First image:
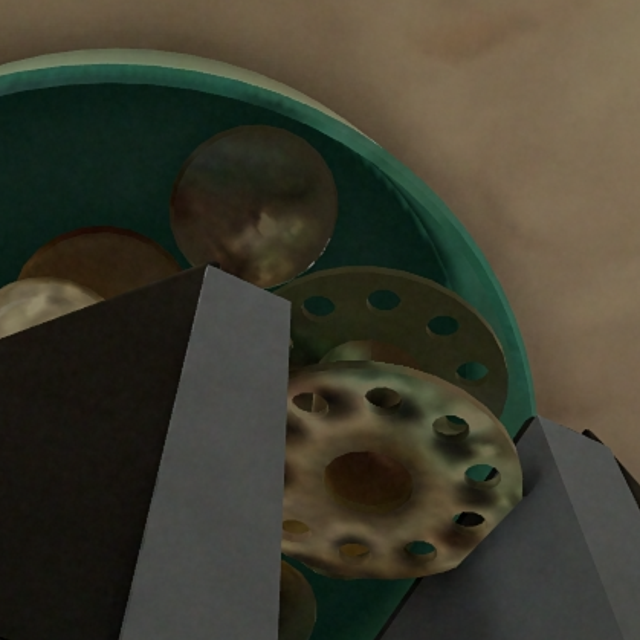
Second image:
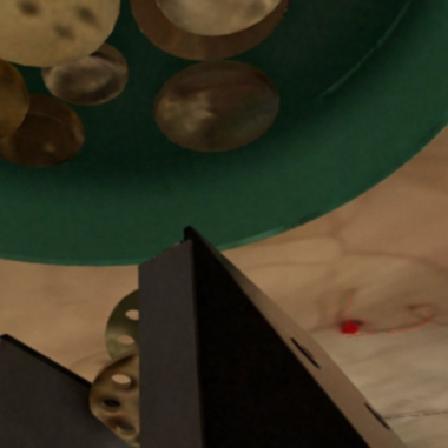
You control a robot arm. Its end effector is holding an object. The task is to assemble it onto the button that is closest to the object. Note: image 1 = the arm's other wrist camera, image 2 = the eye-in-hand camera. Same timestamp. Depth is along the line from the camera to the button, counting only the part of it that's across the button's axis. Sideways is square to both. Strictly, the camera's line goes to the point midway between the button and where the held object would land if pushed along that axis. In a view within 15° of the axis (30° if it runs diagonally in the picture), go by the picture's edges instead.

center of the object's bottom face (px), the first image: x=370, y=375
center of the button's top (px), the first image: x=255, y=212
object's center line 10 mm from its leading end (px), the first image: x=362, y=472
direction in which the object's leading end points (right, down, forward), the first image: [0.11, -0.60, 0.79]
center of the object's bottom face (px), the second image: x=185, y=339
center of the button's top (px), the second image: x=216, y=115
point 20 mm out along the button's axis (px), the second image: x=225, y=237
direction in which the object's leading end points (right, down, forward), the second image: [0.12, -0.70, 0.70]
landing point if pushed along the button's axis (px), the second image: x=176, y=127
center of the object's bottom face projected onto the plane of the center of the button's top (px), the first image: x=300, y=247
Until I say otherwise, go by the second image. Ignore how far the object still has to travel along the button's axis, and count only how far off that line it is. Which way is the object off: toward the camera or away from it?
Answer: Away from the camera, 2 mm.
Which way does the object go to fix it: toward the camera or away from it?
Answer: Toward the camera, 2 mm.
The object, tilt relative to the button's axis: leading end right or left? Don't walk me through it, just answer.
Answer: right
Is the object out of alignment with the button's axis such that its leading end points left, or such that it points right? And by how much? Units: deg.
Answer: 6.4 degrees right
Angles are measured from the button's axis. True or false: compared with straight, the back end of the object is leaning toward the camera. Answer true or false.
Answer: true
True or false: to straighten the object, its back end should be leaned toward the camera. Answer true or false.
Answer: false
